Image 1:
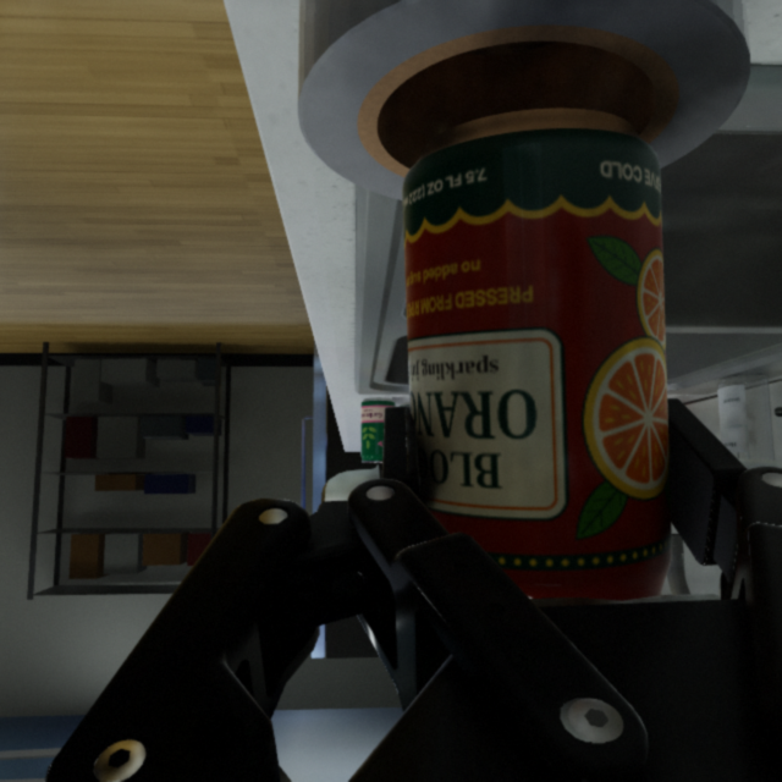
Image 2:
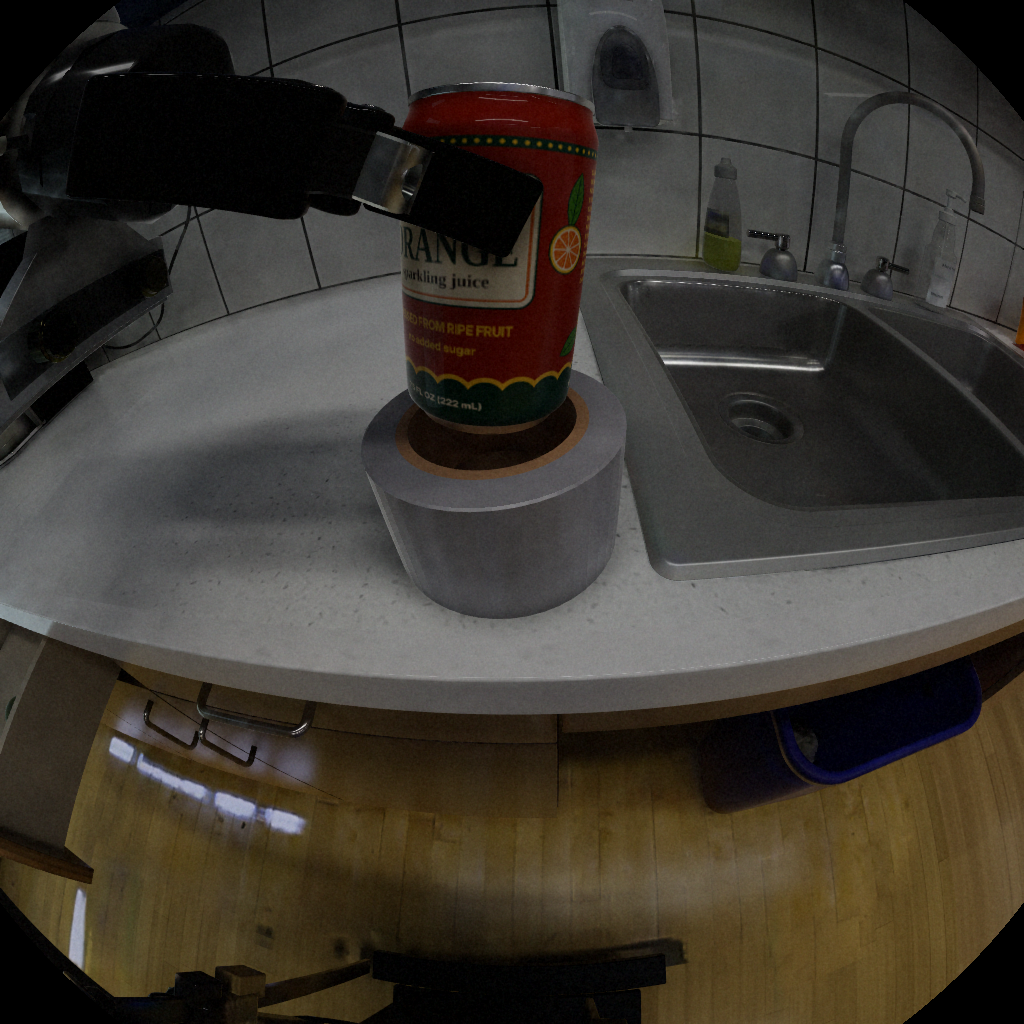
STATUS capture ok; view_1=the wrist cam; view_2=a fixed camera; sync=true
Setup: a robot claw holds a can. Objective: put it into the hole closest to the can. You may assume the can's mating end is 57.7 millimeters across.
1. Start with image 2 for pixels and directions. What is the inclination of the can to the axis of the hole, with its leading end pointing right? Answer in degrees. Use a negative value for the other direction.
-8
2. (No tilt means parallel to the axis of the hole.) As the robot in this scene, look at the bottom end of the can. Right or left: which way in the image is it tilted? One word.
left
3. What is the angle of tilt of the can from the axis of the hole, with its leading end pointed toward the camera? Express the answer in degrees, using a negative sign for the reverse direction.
1
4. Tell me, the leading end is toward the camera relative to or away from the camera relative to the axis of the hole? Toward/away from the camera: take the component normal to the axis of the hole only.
Away
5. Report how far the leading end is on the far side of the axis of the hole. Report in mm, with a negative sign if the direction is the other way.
2.9
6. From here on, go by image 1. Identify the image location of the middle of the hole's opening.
(511, 127)
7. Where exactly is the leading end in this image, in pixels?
(525, 147)
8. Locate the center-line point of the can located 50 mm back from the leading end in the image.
(532, 363)
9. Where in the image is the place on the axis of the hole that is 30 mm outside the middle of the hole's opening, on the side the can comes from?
(515, 251)
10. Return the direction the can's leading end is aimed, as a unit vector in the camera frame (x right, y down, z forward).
[-0.04, -1.00, -0.01]
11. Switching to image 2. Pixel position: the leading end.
(487, 400)
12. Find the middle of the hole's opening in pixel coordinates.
(490, 416)
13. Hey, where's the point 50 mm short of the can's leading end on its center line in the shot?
(492, 266)
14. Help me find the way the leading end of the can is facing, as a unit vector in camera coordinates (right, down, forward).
[-0.05, 0.74, 0.68]
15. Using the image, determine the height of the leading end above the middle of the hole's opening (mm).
5.4 mm
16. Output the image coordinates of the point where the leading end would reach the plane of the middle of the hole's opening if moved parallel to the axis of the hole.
(489, 412)
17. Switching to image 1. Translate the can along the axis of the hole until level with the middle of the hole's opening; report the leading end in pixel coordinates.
(524, 125)
